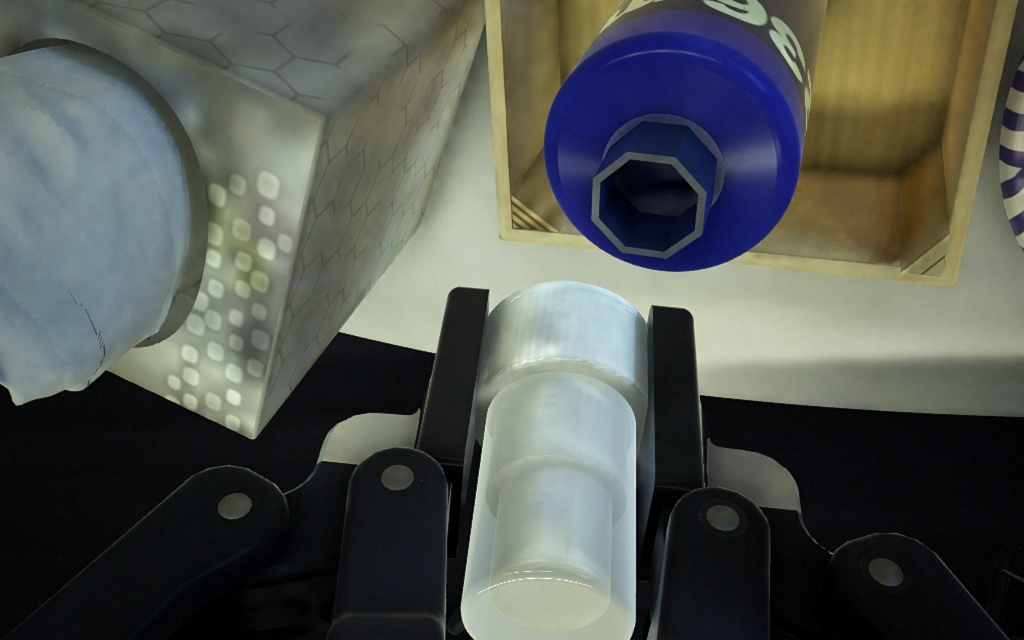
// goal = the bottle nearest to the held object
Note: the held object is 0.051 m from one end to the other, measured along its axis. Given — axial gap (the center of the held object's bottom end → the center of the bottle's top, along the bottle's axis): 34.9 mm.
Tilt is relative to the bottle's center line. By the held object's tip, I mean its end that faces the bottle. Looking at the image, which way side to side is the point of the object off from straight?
Left
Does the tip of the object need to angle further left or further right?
Further right
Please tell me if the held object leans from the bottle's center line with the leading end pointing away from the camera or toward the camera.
Toward
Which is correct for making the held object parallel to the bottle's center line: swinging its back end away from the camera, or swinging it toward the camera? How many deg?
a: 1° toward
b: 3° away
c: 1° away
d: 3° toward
d
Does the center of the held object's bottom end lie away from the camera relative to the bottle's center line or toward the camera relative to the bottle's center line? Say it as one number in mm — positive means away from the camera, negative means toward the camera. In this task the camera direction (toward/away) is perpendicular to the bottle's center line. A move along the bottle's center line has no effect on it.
10
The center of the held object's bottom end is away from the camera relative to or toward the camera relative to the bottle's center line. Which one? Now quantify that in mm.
Away, 10 mm
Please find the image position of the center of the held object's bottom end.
(566, 347)
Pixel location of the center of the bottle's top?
(647, 206)
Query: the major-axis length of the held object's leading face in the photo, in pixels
172 px
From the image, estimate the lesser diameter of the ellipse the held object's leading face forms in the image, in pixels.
126 px
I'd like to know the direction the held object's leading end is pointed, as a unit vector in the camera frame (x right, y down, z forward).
[0.09, -0.65, 0.75]
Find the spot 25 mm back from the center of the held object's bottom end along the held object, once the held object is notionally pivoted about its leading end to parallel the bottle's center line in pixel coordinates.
(521, 446)
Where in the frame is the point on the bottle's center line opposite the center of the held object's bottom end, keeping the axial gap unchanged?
(604, 308)
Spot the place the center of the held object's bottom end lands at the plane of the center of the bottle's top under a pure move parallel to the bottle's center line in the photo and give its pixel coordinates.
(612, 243)
